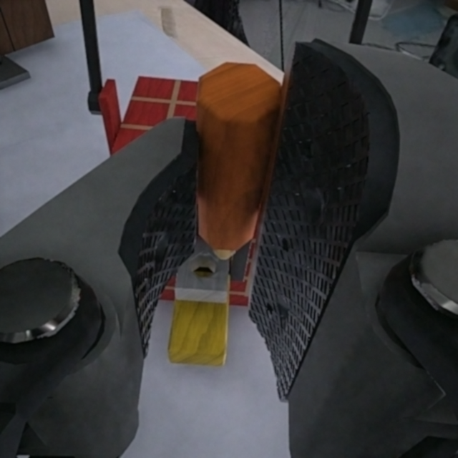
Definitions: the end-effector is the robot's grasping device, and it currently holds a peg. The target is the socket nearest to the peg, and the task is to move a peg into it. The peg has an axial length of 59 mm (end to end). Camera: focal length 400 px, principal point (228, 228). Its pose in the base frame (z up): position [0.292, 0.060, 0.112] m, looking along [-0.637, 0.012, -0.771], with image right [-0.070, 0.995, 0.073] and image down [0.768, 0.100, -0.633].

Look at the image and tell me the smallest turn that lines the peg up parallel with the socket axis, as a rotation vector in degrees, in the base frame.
[0, -10, 0]
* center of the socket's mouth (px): (203, 265)
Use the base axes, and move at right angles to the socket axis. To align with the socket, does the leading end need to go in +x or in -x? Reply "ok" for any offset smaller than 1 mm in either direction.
-x
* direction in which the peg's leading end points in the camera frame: [-0.05, 0.49, 0.87]
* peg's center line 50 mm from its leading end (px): (235, 128)
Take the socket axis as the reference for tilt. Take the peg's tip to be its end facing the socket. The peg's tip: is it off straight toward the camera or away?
Away, by 10.3°.
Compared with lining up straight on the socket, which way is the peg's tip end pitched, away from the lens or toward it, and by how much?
Away from the lens, 10.3°
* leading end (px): (223, 254)
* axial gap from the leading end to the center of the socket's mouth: 14.6 mm
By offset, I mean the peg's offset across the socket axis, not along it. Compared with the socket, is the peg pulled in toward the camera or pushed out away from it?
Pulled in
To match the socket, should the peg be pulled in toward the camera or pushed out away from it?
Pushed out
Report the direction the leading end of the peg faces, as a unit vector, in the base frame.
[-0.18, 0.01, -0.98]
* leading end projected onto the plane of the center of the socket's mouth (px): (220, 282)
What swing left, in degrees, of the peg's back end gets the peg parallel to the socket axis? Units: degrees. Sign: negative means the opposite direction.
-0.7
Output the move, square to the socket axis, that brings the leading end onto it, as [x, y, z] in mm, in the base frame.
[-5.4, -5.8, 0.0]
